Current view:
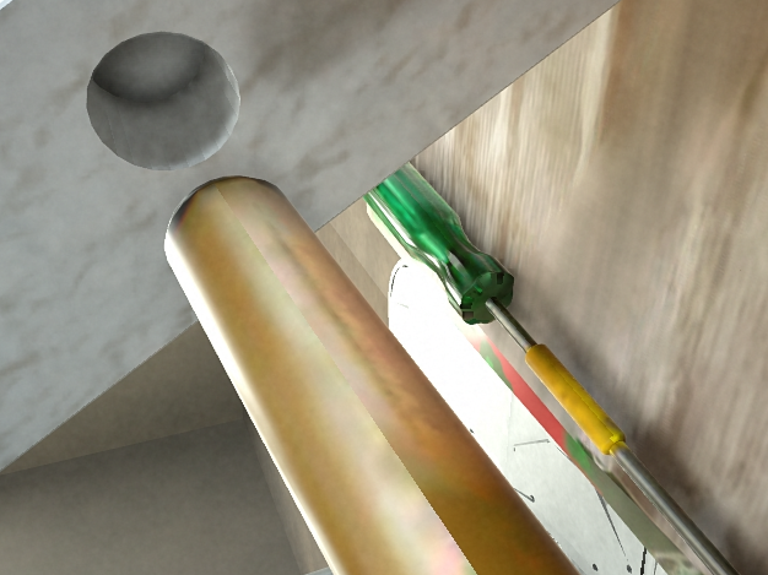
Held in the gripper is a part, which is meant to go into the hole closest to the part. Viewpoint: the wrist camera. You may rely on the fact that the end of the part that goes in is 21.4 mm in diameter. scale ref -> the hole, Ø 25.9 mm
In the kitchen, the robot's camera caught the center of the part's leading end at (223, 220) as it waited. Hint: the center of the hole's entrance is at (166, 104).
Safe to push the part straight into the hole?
No. Tilt the part's tail end 7° left and 10° to the near side, pivoting on its leading end. Shift the part 9.1 mm to the near side. Then guide it straight in.
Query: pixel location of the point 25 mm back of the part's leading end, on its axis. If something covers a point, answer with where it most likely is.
(290, 326)
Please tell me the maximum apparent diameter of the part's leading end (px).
122
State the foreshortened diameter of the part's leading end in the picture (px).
87
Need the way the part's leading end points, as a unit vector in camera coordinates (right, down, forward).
[-0.54, -0.63, 0.55]
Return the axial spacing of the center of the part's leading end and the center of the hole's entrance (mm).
26.5
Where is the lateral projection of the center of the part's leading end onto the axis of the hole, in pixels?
(196, 177)
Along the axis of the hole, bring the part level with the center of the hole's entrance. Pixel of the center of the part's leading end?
(191, 145)
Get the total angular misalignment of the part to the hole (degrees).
12
